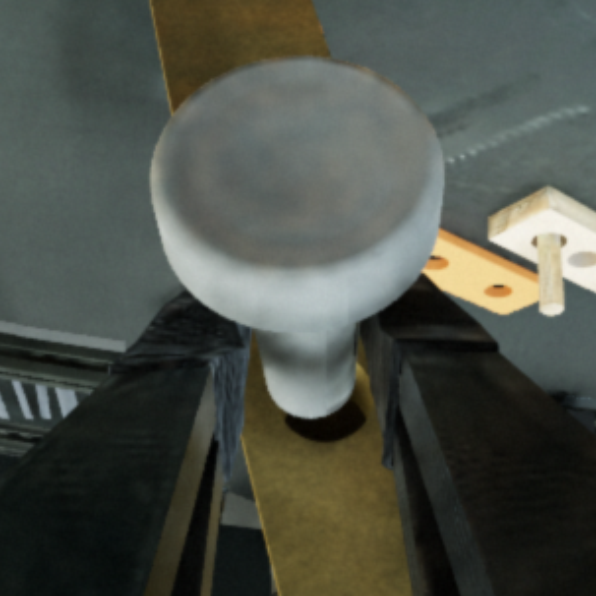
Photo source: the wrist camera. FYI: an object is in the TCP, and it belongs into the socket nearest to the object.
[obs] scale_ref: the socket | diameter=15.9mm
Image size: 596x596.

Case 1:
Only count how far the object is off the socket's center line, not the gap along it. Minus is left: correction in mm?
2.2 mm
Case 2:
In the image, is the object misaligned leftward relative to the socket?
Yes
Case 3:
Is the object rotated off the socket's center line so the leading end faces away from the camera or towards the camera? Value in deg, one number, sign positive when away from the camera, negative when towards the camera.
-4.2
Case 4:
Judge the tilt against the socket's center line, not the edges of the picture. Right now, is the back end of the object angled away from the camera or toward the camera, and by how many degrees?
Away from the camera, 4.2 degrees
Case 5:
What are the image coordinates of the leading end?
[310, 378]
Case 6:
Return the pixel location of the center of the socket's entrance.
[325, 396]
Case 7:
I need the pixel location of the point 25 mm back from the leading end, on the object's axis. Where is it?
[305, 298]
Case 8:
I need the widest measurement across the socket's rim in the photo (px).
97
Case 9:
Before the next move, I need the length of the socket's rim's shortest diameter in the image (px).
90
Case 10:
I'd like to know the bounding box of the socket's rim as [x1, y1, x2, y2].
[276, 351, 373, 442]
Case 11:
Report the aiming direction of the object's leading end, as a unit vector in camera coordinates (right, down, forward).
[0.01, 0.57, 0.82]
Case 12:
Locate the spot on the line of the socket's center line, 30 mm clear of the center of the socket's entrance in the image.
[323, 321]
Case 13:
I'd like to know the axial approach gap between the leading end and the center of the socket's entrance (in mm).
8.0
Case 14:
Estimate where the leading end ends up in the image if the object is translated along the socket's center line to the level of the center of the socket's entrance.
[311, 395]
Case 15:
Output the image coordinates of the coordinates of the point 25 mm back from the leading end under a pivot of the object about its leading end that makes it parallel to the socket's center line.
[306, 311]
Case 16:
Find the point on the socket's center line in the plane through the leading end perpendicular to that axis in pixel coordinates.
[324, 378]
